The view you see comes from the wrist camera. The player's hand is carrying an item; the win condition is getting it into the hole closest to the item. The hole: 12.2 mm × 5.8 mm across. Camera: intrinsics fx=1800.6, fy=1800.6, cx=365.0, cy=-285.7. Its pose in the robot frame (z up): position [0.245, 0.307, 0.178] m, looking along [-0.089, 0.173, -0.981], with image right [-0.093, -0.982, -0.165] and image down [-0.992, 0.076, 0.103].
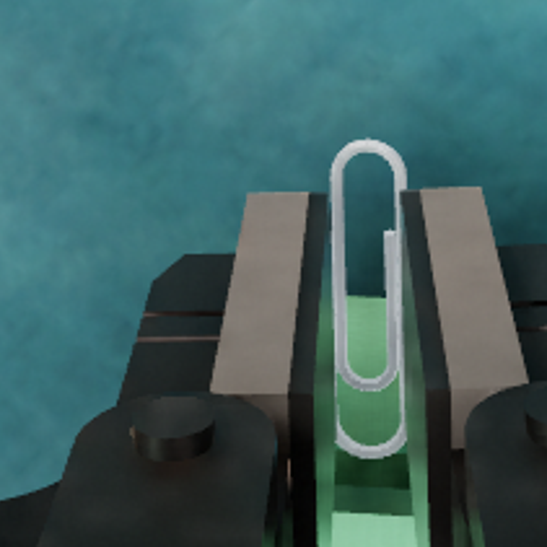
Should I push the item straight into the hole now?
Not yet. Turn the item 2.3° clockwise, as seen from its back end. Then push it straight in.
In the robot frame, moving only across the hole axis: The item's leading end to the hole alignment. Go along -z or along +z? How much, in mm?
0.2 mm +z
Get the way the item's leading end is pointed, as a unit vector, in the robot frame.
[-1.00, 0.07, -0.01]
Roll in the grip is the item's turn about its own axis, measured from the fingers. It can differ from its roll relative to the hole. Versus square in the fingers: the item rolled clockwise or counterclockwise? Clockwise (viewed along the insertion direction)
clockwise
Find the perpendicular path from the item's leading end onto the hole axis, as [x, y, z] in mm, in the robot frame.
[0.0, -0.2, 0.2]
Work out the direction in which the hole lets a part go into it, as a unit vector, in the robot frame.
[-1.00, 0.07, 0.00]
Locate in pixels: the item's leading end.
(370, 457)
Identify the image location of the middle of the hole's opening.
(372, 468)
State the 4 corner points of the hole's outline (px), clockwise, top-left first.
(309, 447), (448, 455), (439, 491), (295, 482)
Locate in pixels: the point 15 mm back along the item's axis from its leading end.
(365, 288)
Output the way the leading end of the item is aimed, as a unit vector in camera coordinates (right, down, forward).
[0.03, 0.99, 0.11]
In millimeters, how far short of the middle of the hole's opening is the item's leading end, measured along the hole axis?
0.9 mm
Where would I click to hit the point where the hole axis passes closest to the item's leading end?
(372, 458)
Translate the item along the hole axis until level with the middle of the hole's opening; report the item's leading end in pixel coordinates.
(370, 467)
